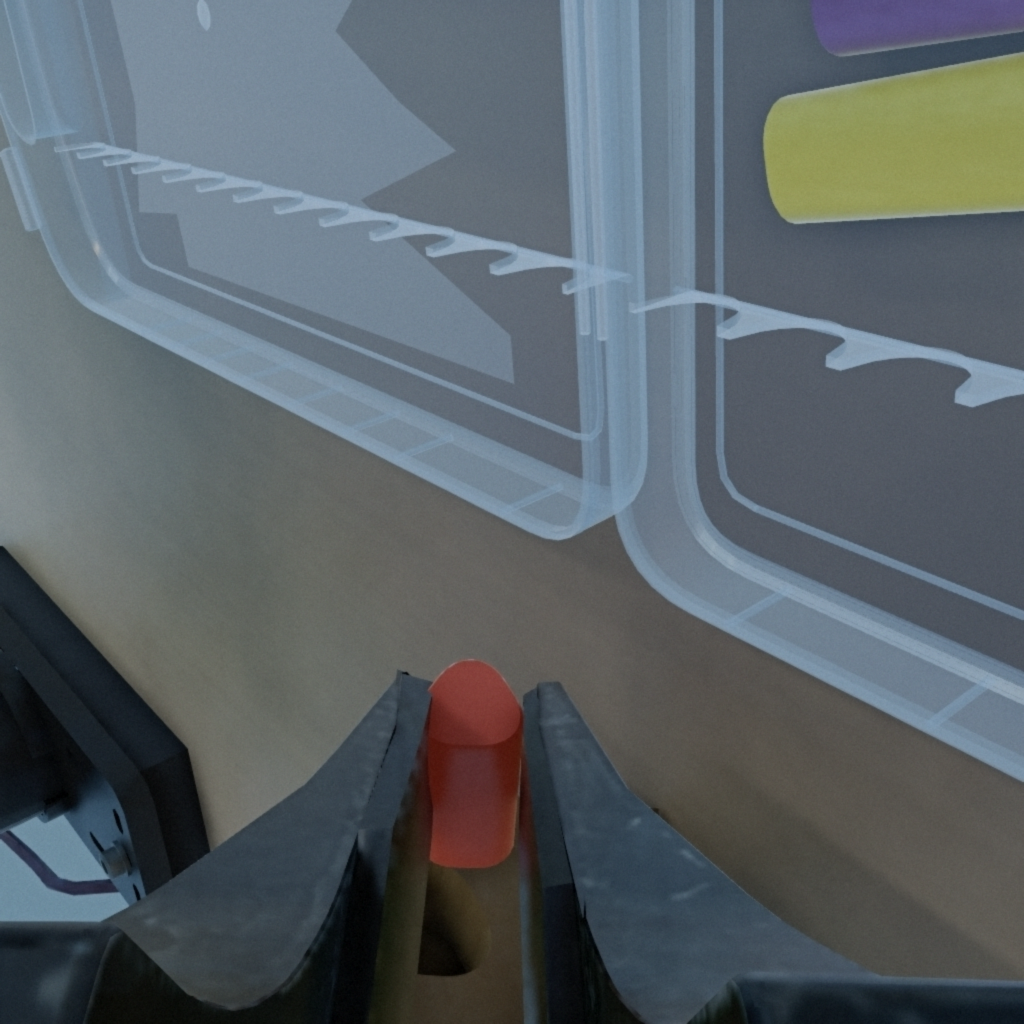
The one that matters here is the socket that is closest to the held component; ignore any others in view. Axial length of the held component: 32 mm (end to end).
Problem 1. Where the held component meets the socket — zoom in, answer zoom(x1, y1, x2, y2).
zoom(190, 544, 670, 1024)
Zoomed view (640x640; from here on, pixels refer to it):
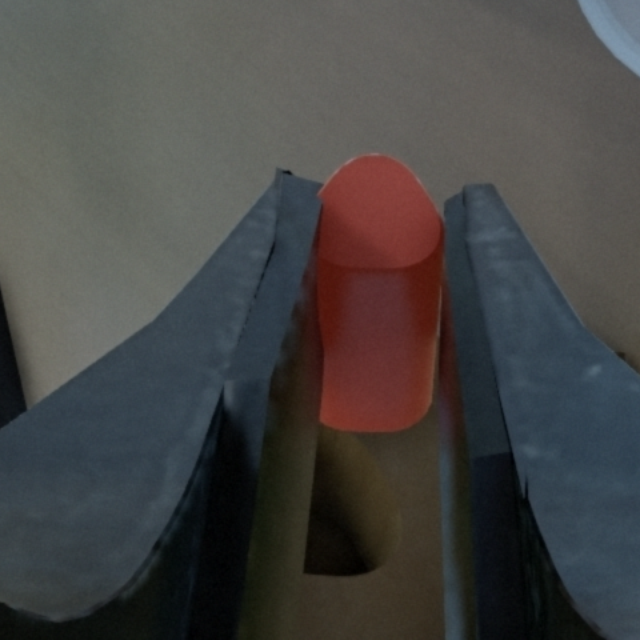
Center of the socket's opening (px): (320, 504)
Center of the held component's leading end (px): (368, 379)
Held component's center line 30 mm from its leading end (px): (372, 228)
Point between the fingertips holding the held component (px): (379, 170)
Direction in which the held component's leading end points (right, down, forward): [-0.04, 0.64, 0.77]
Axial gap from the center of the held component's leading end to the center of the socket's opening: 21 mm
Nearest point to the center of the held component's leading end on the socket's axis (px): (343, 398)
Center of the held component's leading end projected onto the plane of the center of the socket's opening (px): (344, 485)
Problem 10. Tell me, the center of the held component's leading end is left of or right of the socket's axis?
Right
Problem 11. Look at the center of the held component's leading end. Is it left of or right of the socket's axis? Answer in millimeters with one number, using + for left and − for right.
-2
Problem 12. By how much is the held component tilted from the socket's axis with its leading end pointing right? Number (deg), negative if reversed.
5
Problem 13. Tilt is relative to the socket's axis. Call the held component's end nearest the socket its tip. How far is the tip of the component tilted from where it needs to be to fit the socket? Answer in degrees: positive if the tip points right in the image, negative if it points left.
+5°
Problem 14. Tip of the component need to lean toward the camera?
Yes
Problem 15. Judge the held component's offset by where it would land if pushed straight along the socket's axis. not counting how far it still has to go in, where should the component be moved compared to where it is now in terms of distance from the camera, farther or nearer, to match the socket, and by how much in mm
nearer, 3 mm
